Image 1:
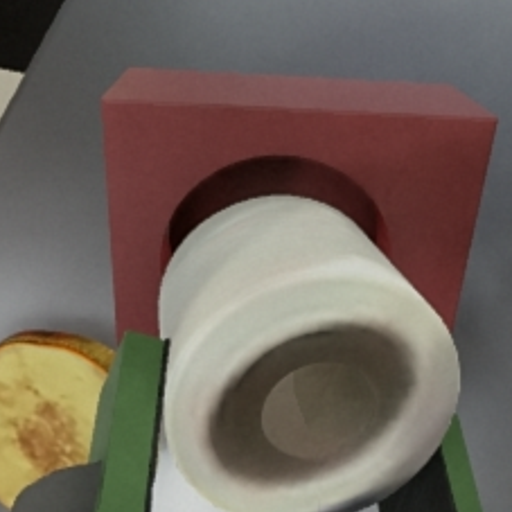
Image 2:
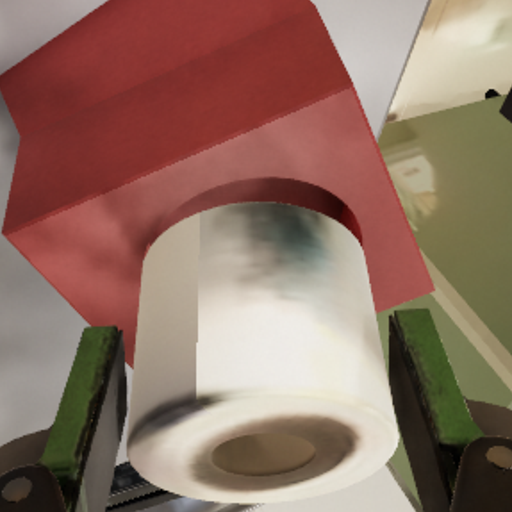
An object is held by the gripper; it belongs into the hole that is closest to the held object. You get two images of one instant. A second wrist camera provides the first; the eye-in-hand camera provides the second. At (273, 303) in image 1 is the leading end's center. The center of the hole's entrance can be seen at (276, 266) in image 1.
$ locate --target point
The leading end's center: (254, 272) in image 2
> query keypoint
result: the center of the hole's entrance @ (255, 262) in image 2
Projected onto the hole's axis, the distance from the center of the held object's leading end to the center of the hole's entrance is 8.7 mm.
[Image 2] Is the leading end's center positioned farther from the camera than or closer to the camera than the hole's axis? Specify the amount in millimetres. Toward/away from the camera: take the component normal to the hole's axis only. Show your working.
Image 2: leading end at (254, 272), hole at (255, 262)
Image 1: leading end at (273, 303), hole at (276, 266)
Let g be the gap along the axis, d the offset away from image 2's camera, and s the offset to the right in image 2
s ≈ -0.7 mm
In image 2 it looks 2.4 mm out along the axis: 0.74 g + 0.67 d = 2.4
In image 1 it looks 9.1 mm out along the axis: 0.46 g - 0.82 d - 0.35 s = 9.1
Solving: g = 8.6 mm, d = -6.0 mm
So: closer, 6.0 mm
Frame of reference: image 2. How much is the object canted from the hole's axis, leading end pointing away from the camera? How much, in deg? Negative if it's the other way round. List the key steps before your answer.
Leading end at (254, 272)
30 mm back along its center line: (259, 381)
If it were straight, that would be at (273, 371)
The difference has a component of 8.0 px farther from the camera
At about 2.57 px/mm, that's 8.0 / 2.57 = 3.1 mm
Its tail end leans asin(3.1 / 30) = 6° that way, so its leading end points closer to the camera
So: -6
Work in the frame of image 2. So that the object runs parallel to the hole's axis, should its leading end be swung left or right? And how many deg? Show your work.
Leading end at (254, 272)
30 mm back along its center line: (259, 381)
If it were straight, that would be at (273, 371)
The difference has a component of 15.8 px left
At about 4.4 px/mm, that's 15.8 / 4.4 = 3.6 mm
Its tail end leans asin(3.6 / 30) = 7° that way, so its leading end points right
So: left, 7°
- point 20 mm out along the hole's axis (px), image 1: (280, 305)
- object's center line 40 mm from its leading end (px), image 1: (310, 392)
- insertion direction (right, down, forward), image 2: [-0.15, -0.59, 0.79]
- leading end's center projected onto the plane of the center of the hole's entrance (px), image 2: (249, 248)
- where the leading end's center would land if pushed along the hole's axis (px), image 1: (272, 286)
